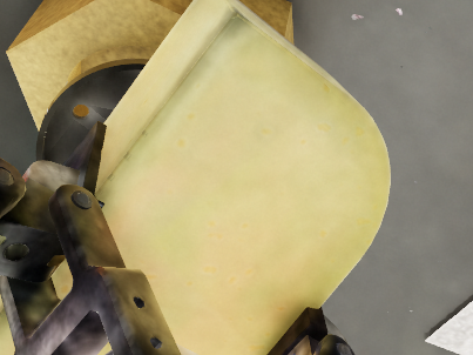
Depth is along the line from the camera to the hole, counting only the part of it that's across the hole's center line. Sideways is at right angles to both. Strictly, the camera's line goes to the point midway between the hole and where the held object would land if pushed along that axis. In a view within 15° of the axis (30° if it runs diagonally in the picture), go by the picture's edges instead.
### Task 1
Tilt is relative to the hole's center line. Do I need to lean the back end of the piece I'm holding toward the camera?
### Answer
No.

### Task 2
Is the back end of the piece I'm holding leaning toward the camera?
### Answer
Yes.

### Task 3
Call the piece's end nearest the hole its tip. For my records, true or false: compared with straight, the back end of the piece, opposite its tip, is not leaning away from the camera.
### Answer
True

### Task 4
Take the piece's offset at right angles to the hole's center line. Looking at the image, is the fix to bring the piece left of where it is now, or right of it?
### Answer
The fix is to bring it right.

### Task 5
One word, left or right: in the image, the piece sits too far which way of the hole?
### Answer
left

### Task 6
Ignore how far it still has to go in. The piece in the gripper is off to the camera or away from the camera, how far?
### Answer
To the camera, 3 mm.

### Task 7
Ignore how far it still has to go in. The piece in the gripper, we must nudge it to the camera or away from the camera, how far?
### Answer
Away from the camera, 3 mm.

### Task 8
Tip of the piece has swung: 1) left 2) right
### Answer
1

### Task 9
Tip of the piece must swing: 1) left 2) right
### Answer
2
